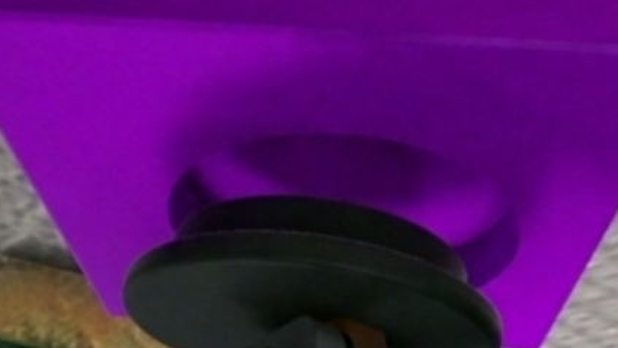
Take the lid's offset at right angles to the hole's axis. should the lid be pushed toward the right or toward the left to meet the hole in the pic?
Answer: toward the right

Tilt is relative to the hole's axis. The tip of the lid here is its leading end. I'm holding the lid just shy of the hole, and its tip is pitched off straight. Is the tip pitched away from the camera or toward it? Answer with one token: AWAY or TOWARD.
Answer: TOWARD

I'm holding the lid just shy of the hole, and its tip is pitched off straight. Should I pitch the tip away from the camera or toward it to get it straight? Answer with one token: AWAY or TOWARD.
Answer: AWAY

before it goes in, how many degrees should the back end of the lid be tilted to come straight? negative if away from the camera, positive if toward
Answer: +3°

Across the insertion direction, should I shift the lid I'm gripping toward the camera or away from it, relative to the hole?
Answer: I should shift it away from the camera.

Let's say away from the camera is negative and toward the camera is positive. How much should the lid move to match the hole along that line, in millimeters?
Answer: -8 mm

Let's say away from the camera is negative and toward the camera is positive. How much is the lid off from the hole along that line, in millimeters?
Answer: +8 mm

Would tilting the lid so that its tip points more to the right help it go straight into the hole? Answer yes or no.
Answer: no

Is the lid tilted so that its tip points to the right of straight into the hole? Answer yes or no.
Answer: yes
